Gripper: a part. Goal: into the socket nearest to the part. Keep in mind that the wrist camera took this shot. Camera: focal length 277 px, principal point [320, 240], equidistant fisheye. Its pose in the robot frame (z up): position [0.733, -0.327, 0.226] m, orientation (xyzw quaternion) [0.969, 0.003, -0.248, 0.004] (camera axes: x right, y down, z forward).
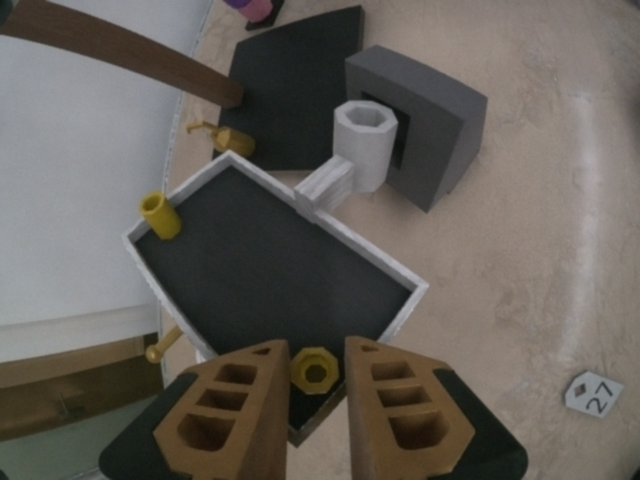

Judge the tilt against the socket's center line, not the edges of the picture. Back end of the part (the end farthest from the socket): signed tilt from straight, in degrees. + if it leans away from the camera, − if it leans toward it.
-11°
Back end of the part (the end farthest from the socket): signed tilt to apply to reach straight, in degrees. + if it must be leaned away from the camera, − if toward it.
11°
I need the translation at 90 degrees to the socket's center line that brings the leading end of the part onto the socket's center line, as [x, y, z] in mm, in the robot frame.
[-0.2, -0.3, -0.6]
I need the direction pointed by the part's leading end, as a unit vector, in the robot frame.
[0.38, 0.64, -0.67]
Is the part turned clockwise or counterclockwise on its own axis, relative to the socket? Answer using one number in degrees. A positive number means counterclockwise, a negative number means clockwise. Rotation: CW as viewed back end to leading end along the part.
1
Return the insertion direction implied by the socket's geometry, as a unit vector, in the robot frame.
[0.53, 0.65, -0.54]
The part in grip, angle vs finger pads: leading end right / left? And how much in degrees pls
42° right
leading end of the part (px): [376, 135]
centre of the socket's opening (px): [382, 132]
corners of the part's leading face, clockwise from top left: [369, 99], [394, 110], [382, 167], [362, 156]
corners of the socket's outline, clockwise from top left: [361, 89], [410, 116], [400, 171], [361, 144]
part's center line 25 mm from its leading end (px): [351, 155]
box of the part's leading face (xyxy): [362, 99, 394, 167]
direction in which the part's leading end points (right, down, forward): [0.65, -0.64, 0.40]
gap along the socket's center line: 5.2 mm
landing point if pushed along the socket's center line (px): [382, 131]
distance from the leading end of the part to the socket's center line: 0.7 mm
